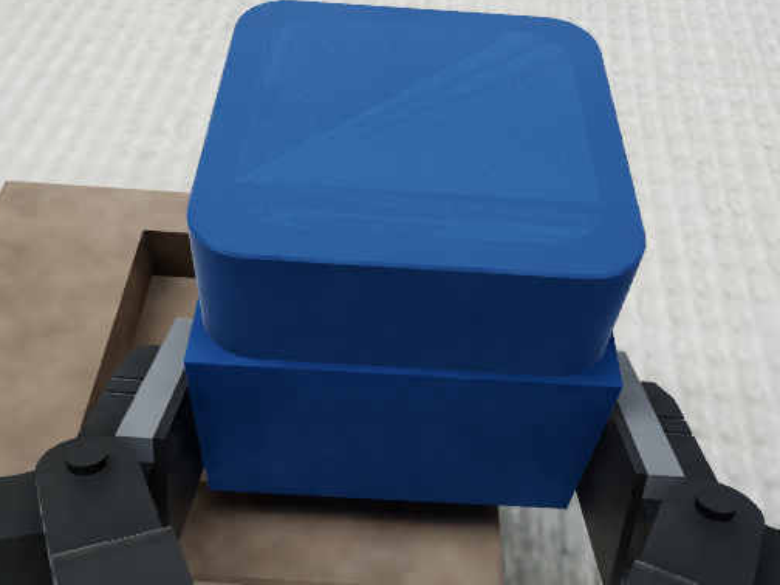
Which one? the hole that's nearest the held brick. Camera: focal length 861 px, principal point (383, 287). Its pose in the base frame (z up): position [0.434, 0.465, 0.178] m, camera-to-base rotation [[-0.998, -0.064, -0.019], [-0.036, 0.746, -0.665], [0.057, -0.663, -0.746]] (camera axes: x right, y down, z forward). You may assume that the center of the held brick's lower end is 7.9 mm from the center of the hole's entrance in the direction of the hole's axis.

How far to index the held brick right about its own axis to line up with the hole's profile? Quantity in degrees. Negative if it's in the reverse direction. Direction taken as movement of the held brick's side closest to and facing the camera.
-0.4
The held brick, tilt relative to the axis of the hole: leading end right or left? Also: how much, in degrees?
0.0°
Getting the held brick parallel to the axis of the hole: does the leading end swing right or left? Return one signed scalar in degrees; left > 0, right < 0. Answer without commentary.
0.0
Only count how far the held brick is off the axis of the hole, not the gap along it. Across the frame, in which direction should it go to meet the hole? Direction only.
left
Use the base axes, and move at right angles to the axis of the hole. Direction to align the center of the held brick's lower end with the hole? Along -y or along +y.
-y
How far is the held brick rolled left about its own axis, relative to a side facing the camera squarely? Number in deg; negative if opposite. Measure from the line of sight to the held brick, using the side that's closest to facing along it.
-3.7
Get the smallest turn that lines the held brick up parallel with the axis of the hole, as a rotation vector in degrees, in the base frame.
[0, 0, 0]
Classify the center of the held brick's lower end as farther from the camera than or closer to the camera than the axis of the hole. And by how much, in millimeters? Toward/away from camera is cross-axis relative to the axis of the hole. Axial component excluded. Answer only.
Closer, 8.1 mm
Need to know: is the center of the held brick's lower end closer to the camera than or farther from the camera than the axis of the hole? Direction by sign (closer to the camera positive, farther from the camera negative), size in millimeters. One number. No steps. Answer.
+8.1
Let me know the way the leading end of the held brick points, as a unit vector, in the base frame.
[0.00, 0.00, -1.00]
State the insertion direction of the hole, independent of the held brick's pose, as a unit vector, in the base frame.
[0.00, 0.00, -1.00]
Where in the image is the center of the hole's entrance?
(262, 346)
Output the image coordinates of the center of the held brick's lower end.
(393, 355)
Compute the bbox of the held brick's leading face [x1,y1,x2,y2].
[208, 233, 568, 509]
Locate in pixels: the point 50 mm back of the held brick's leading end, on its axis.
(414, 160)
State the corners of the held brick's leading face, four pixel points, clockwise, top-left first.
(254, 233), (537, 250), (568, 509), (208, 490)
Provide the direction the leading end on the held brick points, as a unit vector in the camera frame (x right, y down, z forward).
[-0.06, 0.66, 0.75]
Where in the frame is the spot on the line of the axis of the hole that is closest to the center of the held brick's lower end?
(260, 322)
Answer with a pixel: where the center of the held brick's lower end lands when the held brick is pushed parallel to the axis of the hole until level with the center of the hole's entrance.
(390, 378)
